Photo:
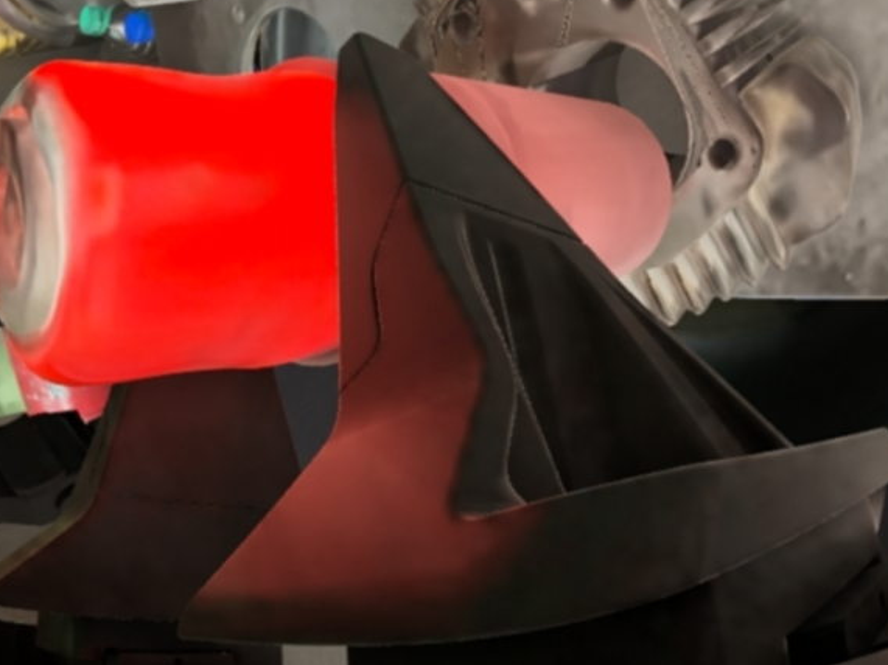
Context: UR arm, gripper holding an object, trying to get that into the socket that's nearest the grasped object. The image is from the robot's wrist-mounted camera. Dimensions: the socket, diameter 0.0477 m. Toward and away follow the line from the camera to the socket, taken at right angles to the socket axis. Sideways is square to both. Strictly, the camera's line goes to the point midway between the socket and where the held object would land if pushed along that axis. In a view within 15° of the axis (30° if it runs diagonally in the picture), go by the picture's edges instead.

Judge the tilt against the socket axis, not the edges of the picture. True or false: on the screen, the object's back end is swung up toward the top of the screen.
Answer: True

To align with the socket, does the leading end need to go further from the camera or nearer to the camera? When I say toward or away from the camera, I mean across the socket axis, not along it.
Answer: nearer

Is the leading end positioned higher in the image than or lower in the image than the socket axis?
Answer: lower

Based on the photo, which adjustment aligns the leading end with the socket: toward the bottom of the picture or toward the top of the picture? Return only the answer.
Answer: up

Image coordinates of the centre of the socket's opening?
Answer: [600, 133]

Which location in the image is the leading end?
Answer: [587, 193]

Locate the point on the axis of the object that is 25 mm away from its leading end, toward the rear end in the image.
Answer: [538, 197]

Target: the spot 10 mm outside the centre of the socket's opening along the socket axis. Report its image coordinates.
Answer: [584, 142]

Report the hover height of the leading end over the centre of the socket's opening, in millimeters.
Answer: 8

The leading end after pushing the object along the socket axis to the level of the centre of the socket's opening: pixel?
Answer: [600, 184]

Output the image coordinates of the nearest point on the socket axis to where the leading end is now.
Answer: [587, 140]

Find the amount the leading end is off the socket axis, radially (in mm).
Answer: 14
